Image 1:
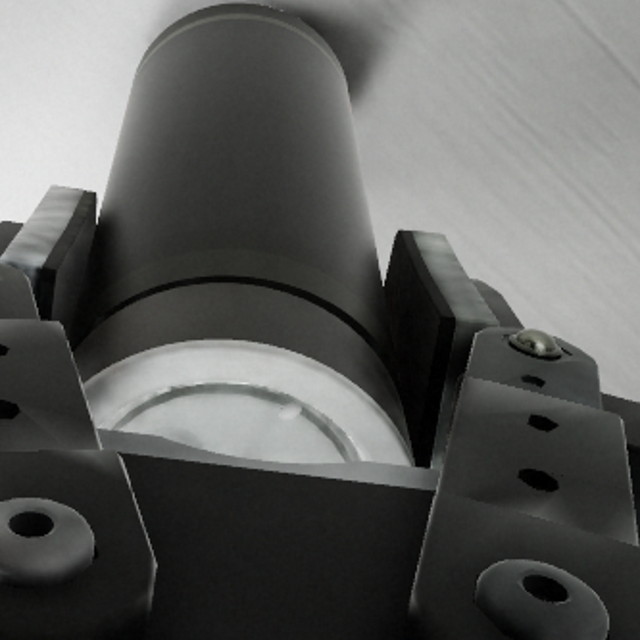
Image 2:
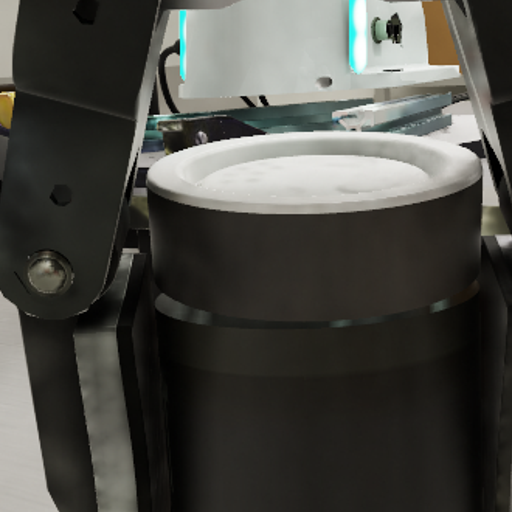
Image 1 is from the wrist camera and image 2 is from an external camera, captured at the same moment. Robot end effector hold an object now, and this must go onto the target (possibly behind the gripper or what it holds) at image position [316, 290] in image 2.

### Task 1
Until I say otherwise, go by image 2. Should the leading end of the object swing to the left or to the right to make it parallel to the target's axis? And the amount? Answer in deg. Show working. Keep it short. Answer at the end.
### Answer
Leading end at (316, 265)
10 mm back along its center line: (313, 187)
If it were straight, that would be at (311, 185)
The difference has a component of 1.8 px to the right
At about 8.2 px/mm, that's 1.8 / 8.2 = 0.2 mm
Its rear end leans asin(0.2 / 10) = 1° that way, so its leading end points to the left
Answer: Right, 1°
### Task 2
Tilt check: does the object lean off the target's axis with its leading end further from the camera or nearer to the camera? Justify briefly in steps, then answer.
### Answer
Leading end at (316, 265)
10 mm back along its center line: (313, 187)
If it were straight, that would be at (311, 185)
The difference has a component of 1.1 px nearer to the camera
At about 0.94 px/mm, that's 1.1 / 0.94 = 1.2 mm
Its rear end leans asin(1.2 / 10) = 7° that way, so its leading end points further from the camera
Answer: Further
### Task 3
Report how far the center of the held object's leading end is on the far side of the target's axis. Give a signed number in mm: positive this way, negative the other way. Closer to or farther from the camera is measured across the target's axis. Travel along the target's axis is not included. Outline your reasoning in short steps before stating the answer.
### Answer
Image 2: leading end at (316, 265), target at (316, 290)
Image 1: leading end at (225, 444), target at (228, 422)
Let g be the gap along the axis, d the offset away from image 2's camera, and s the offset to the right in image 2
s ≈ 0.2 mm
In image 2 it looks 3.1 mm out along the axis: 0.98 g + 0.2 d = 3.1
In image 1 it looks 2.4 mm out along the axis: 0.65 g + 0.75 d - 0.09 s = 2.4
Solving: g = 3.0 mm, d = 0.6 mm
Answer: 0.6
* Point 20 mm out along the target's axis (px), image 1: (224, 558)
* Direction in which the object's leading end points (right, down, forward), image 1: [0.04, -0.36, 0.93]
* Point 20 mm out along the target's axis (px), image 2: (307, 128)
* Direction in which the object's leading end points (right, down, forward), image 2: [0.04, 0.93, 0.35]
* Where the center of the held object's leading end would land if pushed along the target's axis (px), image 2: (317, 289)
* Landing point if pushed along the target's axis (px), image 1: (226, 426)
